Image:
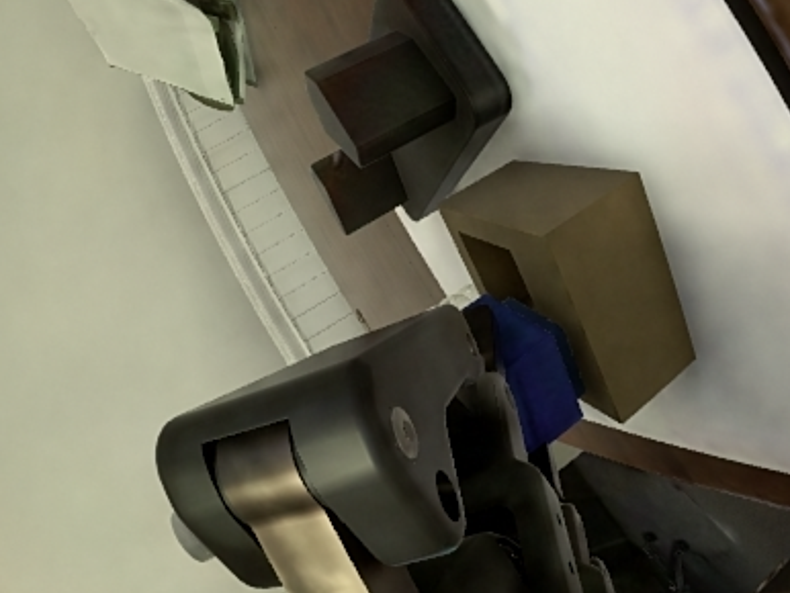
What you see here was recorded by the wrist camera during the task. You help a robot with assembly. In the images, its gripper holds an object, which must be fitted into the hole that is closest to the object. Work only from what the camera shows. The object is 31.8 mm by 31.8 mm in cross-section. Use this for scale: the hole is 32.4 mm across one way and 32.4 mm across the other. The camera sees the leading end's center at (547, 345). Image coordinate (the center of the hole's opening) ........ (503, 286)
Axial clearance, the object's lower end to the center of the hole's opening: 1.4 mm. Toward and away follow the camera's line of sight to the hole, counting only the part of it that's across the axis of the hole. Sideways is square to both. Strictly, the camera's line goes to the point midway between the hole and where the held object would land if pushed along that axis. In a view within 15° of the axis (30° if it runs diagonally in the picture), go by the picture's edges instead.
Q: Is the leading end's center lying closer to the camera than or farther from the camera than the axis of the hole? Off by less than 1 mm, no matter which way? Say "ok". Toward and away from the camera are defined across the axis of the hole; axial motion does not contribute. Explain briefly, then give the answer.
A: Leading end at (547, 345), hole at (503, 286)
Gap along the axis ≈ 1.4 mm
Pushed straight in, it lands at (551, 342)
Its miss has a component of 6.9 px closer to the camera
Scale that way ≈ 1.1 px/mm
Offset = 6.9 / 1.1 = 6.3 mm
Final answer: Closer

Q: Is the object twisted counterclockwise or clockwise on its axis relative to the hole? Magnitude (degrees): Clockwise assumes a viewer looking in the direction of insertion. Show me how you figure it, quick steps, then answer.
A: Across its leading end, its midline runs from (533, 309) to (559, 377)
Matched to the hole, that would run from (530, 307) to (563, 379)
So it's rolled about 7° clockwise
Final answer: Clockwise, 7°

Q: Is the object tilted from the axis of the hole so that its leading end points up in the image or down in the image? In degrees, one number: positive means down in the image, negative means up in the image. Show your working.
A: Leading end at (547, 345)
10 mm back along its center line: (519, 365)
If it were straight, that would be at (519, 365)
The difference has a component of 0.4 px down in the image
At about 3.6 px/mm, that's 0.4 / 3.6 = 0.1 mm
Its rear end leans asin(0.1 / 10) = 1° that way, so its leading end points up in the image
Final answer: -1

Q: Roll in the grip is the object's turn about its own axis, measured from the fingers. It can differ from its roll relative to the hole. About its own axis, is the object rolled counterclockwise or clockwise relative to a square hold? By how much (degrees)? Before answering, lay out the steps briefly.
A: Across its leading end, its midline runs from (533, 309) to (559, 377)
Square in the fingers, that would run from (530, 307) to (563, 379)
So it's rolled about 7° clockwise
Final answer: Clockwise, 7°
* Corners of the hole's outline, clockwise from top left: (457, 231), (510, 250), (552, 345), (497, 315)
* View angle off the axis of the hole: 72°
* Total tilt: 1°
